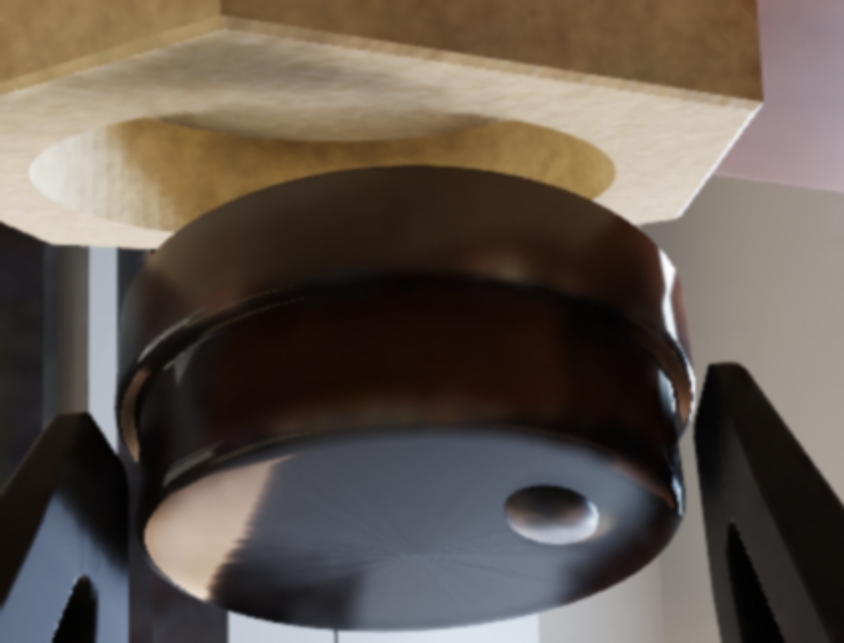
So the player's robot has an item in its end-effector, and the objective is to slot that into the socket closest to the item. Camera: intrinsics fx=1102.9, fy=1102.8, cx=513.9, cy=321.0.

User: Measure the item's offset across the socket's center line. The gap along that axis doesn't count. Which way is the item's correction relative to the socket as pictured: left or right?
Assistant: Left
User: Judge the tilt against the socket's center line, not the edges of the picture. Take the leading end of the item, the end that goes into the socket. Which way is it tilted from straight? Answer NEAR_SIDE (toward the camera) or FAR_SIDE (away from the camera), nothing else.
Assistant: FAR_SIDE
